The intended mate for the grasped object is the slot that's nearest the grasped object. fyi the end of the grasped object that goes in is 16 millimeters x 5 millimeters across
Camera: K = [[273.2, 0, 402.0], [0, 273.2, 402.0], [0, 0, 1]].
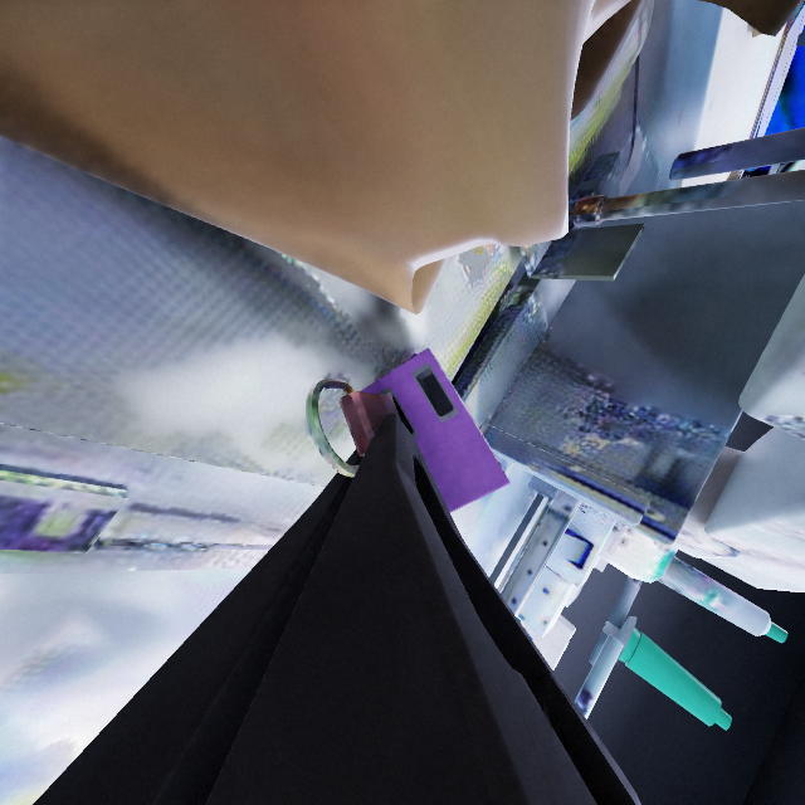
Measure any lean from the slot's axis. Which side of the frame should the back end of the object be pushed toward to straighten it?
Right
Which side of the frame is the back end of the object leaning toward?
Left
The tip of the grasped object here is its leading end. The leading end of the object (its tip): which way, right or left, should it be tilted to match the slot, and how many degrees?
Left, 4°
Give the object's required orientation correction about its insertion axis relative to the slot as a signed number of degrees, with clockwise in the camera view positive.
-8°
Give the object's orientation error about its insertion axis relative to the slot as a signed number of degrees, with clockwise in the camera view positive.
8°
